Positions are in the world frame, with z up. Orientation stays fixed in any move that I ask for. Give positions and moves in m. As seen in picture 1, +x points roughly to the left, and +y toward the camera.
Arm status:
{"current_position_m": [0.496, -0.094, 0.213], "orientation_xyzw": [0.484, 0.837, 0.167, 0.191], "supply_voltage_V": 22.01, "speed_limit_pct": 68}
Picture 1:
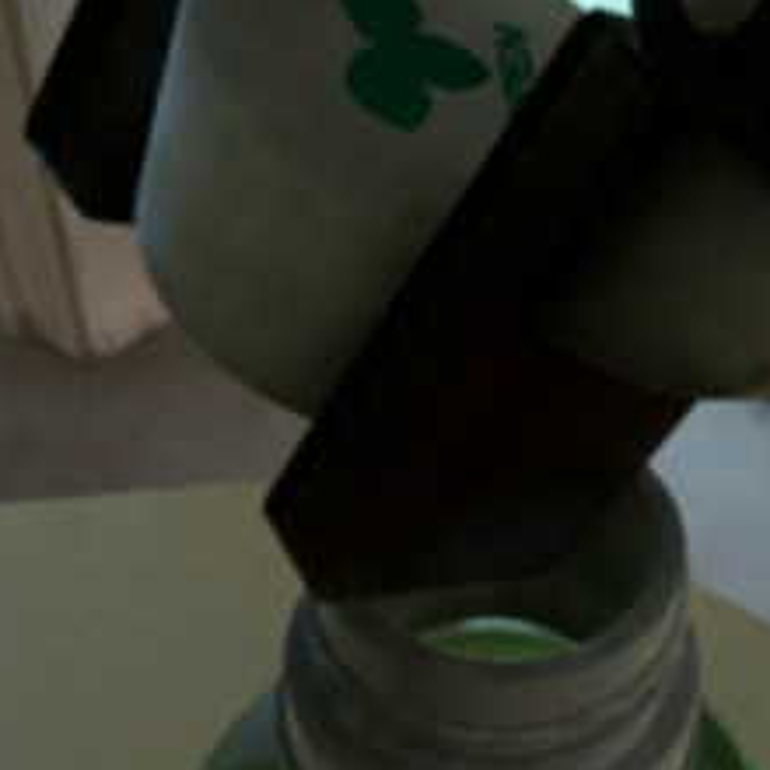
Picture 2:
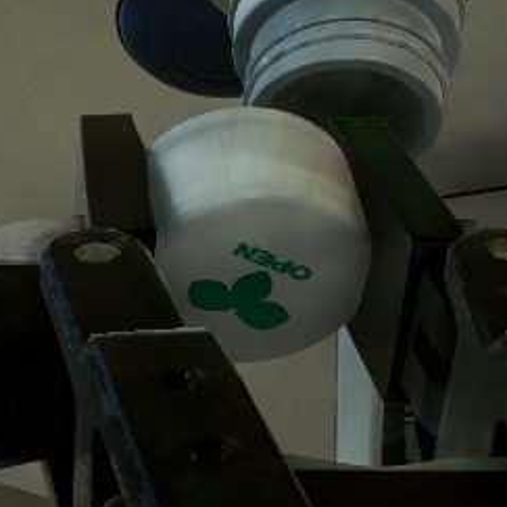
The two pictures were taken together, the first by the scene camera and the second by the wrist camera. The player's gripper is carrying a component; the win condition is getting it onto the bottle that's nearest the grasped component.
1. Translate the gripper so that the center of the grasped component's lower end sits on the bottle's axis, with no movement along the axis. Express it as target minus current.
[-0.008, 0.011, 0.000]

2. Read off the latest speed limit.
68%

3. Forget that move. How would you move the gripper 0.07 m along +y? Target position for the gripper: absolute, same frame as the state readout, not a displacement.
[0.496, -0.024, 0.213]
